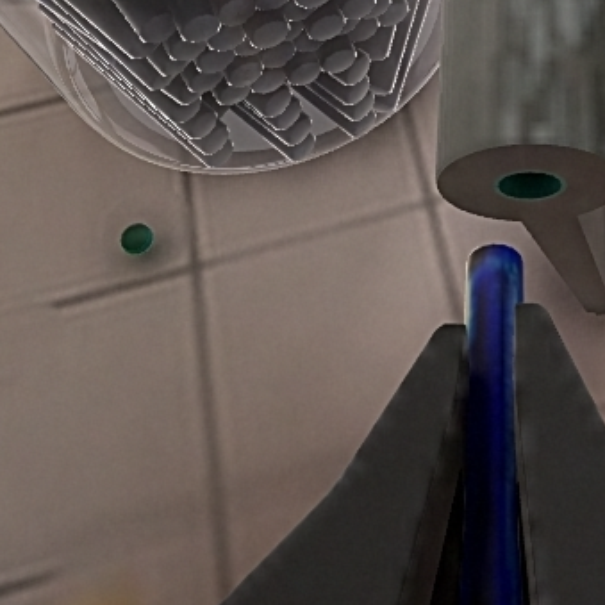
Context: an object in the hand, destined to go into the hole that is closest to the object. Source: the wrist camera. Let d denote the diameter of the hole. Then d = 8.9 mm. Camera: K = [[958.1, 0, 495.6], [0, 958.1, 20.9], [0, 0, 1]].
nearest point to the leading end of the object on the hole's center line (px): [531, 266]

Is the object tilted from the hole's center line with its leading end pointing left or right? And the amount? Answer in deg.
0 degrees

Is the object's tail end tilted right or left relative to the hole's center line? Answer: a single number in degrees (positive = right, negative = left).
0
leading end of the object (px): [494, 257]
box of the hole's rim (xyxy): [497, 172, 562, 198]
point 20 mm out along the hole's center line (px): [532, 329]

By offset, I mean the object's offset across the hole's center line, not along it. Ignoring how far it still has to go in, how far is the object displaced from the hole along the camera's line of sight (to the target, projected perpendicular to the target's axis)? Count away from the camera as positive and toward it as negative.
-4 mm

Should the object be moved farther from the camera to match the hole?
Yes
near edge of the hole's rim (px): [530, 172]
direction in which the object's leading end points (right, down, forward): [0.00, -0.66, 0.75]
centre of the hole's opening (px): [529, 185]

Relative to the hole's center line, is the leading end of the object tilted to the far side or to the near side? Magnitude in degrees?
14 degrees to the far side

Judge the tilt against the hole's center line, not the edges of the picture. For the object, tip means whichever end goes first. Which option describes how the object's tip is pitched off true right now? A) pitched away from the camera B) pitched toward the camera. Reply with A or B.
A
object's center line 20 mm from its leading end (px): [494, 405]
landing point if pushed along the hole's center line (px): [494, 175]
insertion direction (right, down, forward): [0.00, -0.83, 0.56]
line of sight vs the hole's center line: 66 degrees
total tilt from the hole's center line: 14 degrees
